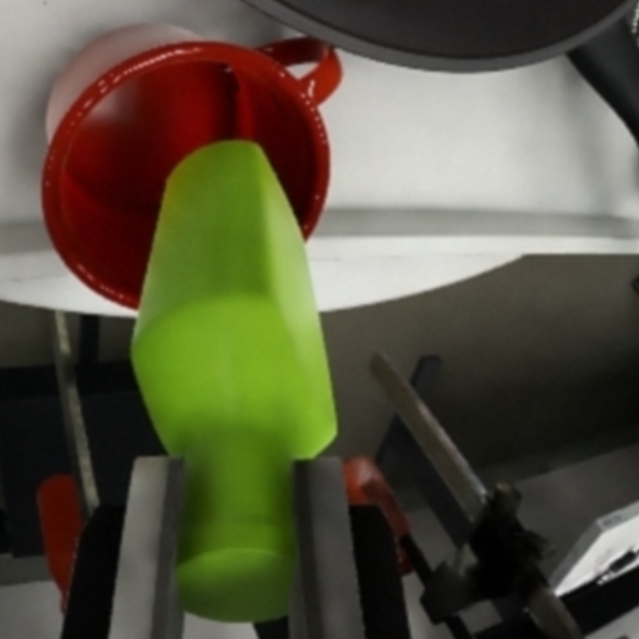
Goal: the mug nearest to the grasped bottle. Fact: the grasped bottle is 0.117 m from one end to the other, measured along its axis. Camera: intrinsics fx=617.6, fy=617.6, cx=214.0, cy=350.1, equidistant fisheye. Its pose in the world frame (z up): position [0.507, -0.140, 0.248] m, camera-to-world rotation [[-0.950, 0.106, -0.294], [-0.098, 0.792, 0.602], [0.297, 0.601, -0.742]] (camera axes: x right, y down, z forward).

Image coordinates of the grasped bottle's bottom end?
(237, 211)
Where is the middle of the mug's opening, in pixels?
(194, 193)
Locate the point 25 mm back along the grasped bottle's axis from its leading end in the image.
(238, 254)
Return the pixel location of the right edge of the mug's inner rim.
(319, 179)
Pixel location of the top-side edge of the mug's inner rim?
(192, 59)
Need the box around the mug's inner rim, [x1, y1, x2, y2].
[57, 59, 318, 307]
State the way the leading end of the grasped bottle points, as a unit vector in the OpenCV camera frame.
[0.03, -0.62, 0.78]
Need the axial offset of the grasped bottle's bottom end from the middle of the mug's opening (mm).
15
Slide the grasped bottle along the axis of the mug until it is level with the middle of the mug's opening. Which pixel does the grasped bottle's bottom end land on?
(221, 191)
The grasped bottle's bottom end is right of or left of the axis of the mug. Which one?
Right
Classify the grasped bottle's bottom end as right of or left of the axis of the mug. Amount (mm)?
8 mm right
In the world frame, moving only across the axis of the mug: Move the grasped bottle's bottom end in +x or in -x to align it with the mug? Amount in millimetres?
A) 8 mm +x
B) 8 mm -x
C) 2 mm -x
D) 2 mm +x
A
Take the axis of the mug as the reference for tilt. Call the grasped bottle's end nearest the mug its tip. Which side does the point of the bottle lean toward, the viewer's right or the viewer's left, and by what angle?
The viewer's right, 19°
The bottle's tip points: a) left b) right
b
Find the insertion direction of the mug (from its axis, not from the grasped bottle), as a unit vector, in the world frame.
[0.00, 0.00, -1.00]
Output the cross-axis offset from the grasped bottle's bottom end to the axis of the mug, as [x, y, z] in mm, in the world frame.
[8.5, 0.5, 0.0]
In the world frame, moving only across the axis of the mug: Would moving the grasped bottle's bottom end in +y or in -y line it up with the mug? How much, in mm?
1 mm +y
